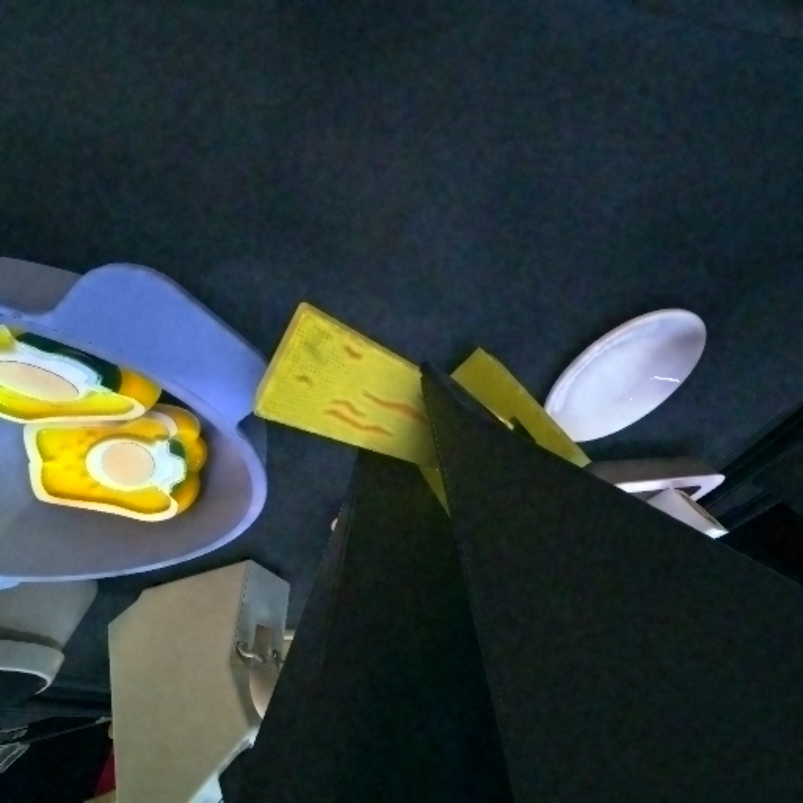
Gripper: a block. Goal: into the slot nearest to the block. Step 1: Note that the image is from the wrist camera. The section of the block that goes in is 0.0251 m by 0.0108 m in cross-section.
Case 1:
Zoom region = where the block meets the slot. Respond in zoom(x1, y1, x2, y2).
zoom(180, 250, 630, 700)
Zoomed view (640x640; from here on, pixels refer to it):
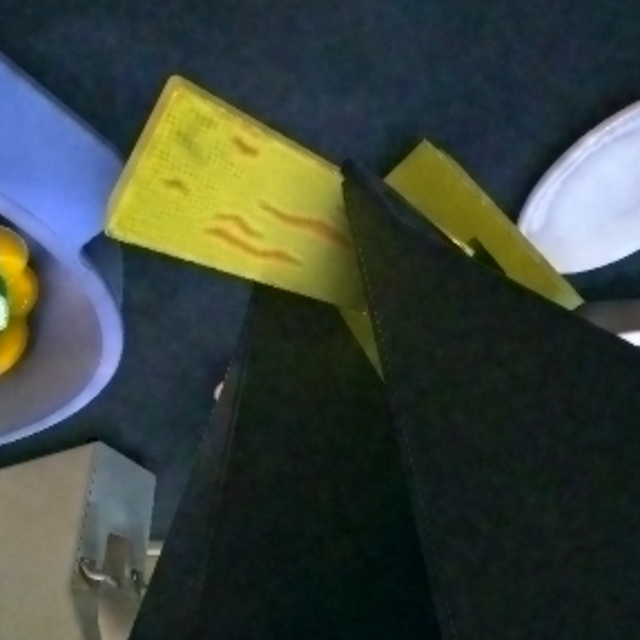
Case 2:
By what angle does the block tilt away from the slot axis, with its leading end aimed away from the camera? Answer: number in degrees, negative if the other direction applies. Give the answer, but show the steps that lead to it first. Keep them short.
If it were straight, the block would be seen about 27° from end-on
It's seen about 37° from end-on
Its rear end leans 37 - 27 = 10° farther from the camera, so its leading end points closer to the camera
Final answer: -10
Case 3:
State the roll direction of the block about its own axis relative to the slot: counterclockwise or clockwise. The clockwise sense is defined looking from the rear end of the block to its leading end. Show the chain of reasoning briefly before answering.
Across its leading end, its midline runs from (403, 315) to (461, 240)
Matched to the slot, that would run from (398, 306) to (469, 248)
So it's rolled about 14° counterclockwise
Final answer: Counterclockwise
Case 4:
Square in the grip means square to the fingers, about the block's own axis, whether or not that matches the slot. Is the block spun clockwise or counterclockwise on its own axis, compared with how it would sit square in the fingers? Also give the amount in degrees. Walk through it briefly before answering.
Across its leading end, its midline runs from (403, 315) to (461, 240)
Square in the fingers, that would run from (398, 306) to (469, 248)
So it's rolled about 15° counterclockwise
Final answer: Counterclockwise, 15°
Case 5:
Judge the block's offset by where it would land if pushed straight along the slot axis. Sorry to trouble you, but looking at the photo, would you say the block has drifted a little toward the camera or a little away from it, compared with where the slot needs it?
away
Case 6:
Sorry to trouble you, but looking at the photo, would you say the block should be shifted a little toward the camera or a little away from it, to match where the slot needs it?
toward
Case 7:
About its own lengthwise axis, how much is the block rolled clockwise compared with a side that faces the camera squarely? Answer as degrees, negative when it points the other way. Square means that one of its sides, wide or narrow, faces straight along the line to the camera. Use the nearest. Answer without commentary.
17
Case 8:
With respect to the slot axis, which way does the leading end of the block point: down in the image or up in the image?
Down
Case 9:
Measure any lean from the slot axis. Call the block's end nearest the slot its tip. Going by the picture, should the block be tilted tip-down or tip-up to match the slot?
tip-up
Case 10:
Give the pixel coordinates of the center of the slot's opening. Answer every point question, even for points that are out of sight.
(448, 285)
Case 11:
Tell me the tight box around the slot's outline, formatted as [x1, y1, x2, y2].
[399, 235, 507, 334]
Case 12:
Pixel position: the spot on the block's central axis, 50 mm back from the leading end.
(276, 211)
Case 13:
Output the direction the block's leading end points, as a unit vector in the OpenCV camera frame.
[0.76, 0.35, 0.55]
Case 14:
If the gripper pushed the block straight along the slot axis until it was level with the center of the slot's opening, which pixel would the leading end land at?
(440, 281)
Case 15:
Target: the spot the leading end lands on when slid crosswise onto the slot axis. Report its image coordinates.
(440, 283)
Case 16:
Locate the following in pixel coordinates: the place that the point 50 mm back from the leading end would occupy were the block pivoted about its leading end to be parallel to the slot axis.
(297, 235)
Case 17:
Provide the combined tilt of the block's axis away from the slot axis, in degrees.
11°
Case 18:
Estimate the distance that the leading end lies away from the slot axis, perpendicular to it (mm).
2.5 mm
